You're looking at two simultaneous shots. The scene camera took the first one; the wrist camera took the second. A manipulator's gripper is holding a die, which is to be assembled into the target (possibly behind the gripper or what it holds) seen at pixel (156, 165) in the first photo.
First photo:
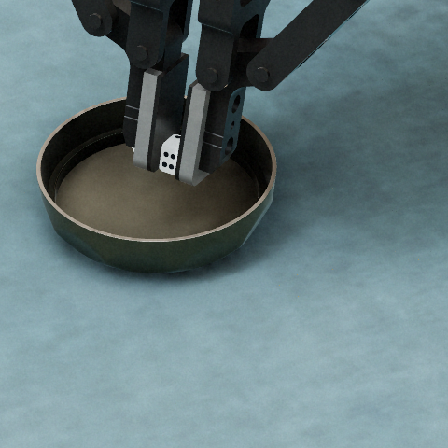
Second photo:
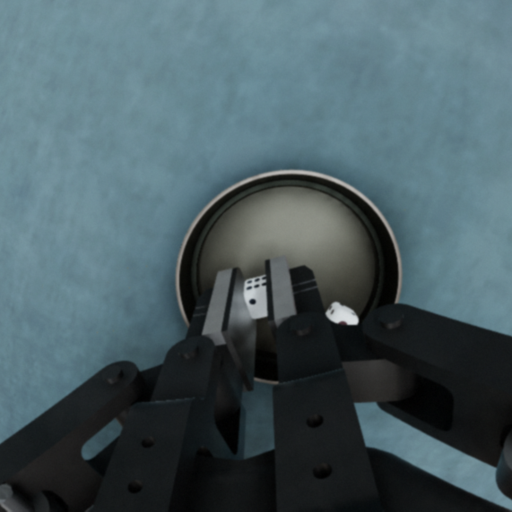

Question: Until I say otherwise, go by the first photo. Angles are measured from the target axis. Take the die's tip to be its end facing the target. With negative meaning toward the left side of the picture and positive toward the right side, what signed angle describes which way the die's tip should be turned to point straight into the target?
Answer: +8.7°

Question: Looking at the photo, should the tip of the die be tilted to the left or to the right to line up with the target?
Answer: To the right.

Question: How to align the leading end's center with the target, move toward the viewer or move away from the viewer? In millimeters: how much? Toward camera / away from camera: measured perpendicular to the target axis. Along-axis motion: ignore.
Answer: Away, 7.3 mm

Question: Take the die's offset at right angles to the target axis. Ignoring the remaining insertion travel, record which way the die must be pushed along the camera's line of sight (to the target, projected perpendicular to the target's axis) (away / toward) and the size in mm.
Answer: Away, 7.3 mm

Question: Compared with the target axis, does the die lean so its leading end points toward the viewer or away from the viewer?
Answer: Toward

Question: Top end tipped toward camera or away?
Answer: away

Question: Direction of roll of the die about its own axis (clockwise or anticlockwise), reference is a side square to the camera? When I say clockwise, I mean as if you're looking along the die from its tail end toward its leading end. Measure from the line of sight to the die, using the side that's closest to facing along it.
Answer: Clockwise

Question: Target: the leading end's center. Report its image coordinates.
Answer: (176, 170)

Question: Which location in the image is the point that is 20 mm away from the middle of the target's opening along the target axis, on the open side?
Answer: (155, 119)

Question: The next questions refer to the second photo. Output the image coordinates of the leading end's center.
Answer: (262, 288)

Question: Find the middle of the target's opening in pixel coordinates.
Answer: (290, 286)

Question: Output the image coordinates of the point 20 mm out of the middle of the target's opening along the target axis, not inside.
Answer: (294, 305)

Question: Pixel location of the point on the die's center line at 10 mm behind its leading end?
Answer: (261, 303)

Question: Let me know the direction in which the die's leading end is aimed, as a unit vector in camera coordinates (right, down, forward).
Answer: [0.02, -0.22, 0.98]

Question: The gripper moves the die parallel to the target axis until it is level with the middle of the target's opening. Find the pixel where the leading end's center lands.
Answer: (262, 285)

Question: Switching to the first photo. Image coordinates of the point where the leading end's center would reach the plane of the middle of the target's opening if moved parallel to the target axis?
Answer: (176, 178)

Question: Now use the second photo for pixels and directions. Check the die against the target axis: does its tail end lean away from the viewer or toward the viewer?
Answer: Away

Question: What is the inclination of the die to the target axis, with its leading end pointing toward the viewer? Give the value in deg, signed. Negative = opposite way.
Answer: 13.8

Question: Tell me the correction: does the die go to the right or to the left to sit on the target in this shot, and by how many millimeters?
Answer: To the right, 10.0 millimeters

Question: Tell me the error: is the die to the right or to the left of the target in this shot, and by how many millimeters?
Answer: To the left, 10.0 millimeters
